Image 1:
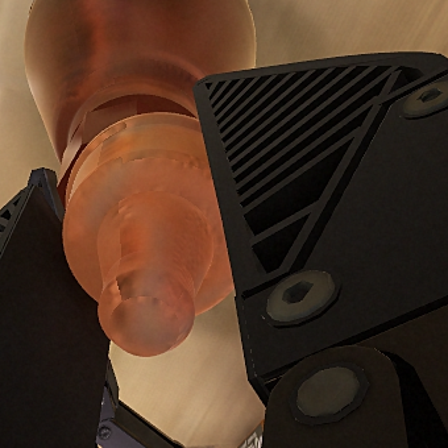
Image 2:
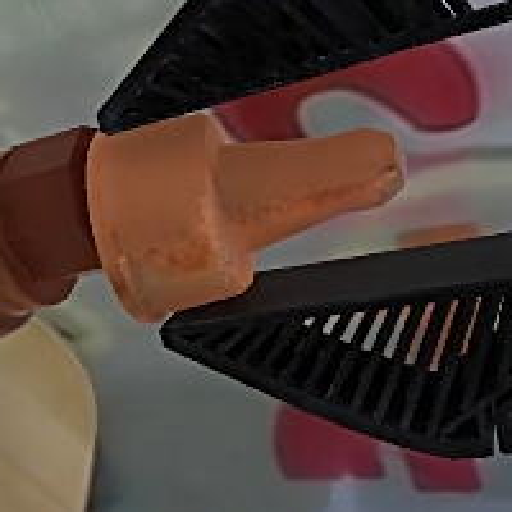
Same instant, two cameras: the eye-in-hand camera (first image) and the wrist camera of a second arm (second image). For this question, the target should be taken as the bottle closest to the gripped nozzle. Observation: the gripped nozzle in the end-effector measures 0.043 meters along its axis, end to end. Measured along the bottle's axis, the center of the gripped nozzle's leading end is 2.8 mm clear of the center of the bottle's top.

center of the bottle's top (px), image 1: (127, 195)
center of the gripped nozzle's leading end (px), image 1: (160, 203)
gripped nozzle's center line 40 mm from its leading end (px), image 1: (148, 321)
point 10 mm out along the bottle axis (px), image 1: (126, 225)
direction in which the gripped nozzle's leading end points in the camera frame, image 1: [0.11, -0.37, 0.92]
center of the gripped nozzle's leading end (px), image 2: (125, 226)
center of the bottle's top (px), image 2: (108, 197)
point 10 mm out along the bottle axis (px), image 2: (163, 183)
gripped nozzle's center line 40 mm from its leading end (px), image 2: (384, 165)
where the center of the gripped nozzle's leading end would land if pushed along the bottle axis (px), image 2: (110, 230)
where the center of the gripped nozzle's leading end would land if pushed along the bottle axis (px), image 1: (160, 195)
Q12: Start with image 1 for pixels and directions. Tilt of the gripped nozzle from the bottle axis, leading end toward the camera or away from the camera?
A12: away
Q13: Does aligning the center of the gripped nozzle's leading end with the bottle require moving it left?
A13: yes
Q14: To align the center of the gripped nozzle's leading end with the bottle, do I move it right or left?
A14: left
